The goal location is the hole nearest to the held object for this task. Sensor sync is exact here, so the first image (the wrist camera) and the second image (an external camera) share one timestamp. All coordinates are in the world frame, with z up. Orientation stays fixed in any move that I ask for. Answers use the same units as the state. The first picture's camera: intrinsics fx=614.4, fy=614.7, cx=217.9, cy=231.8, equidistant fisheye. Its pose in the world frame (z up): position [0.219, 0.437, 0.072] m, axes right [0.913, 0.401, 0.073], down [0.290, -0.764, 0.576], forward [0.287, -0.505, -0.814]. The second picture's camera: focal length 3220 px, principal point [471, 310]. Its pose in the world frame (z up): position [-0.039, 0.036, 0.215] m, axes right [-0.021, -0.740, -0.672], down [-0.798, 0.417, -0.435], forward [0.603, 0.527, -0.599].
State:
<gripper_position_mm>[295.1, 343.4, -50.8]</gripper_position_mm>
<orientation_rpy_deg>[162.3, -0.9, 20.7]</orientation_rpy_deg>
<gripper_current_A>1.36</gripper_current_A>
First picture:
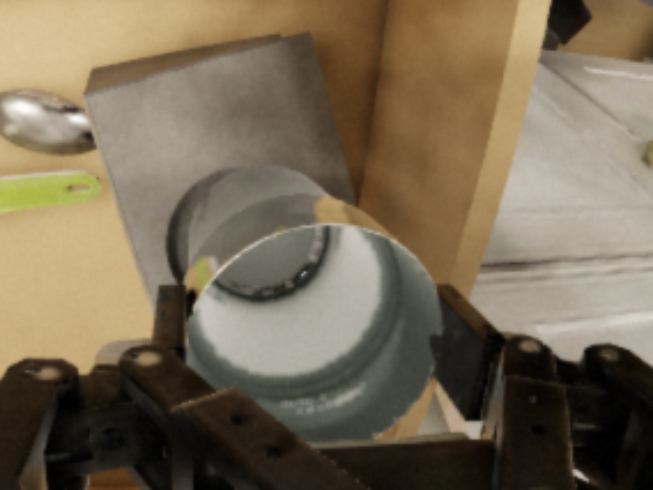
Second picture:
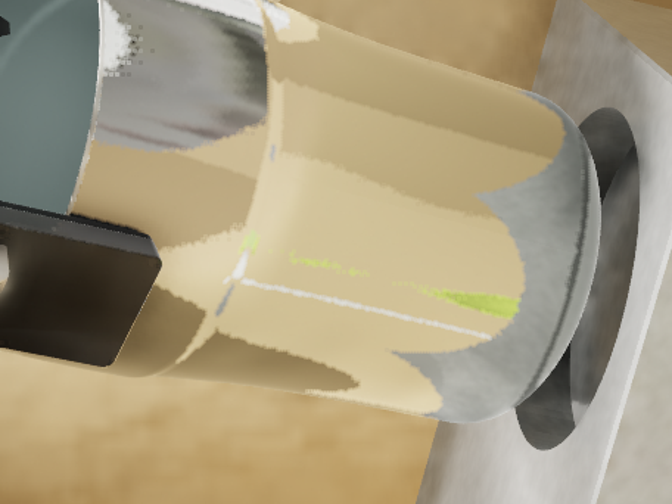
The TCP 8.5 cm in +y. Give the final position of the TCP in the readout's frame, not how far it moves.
[295.1, 428.4, -50.8]

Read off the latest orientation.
[162.3, -0.9, 20.7]

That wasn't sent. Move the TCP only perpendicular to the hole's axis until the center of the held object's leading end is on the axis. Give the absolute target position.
[289.7, 338.2, -48.0]
